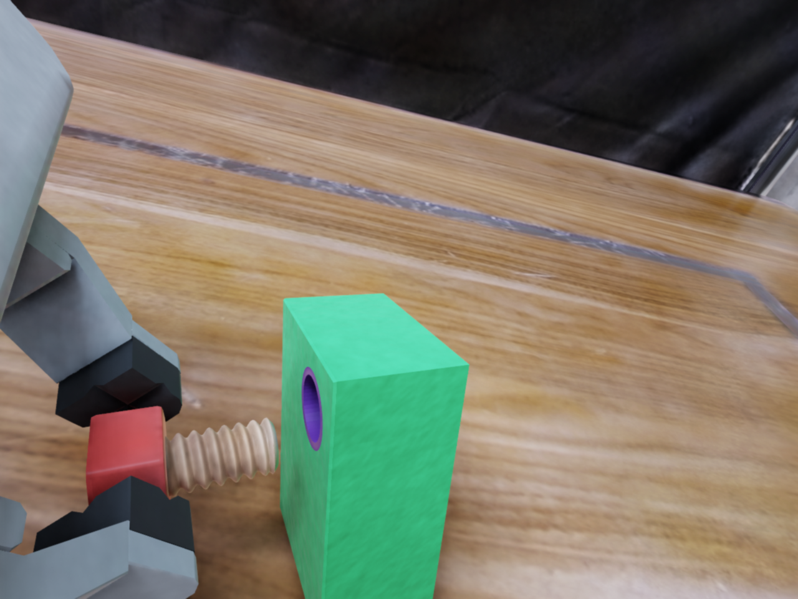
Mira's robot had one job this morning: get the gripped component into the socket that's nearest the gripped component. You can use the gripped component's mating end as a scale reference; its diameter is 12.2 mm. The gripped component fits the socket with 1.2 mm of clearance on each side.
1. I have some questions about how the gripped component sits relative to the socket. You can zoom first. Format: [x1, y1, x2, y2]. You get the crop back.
[30, 269, 360, 599]
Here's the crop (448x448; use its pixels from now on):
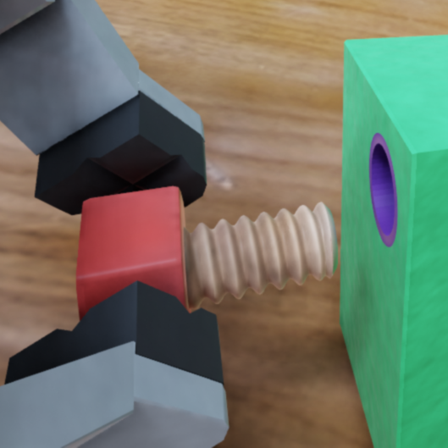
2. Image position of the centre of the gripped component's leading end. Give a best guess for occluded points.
[331, 238]
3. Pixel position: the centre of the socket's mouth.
[382, 189]
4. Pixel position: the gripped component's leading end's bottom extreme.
[336, 277]
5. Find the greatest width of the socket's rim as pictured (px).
93 px
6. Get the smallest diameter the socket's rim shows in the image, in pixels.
21 px
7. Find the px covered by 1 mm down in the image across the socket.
6.3
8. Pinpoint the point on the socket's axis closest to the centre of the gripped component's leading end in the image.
[335, 196]
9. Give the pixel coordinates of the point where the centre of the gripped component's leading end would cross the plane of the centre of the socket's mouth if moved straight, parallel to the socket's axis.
[376, 230]
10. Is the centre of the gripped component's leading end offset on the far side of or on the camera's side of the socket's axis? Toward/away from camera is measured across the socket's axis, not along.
far side
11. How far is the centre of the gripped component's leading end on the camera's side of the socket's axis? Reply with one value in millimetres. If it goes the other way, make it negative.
-8
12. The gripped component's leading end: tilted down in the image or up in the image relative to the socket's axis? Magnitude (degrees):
up, 1°
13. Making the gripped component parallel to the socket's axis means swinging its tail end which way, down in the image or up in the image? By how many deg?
up, 1°
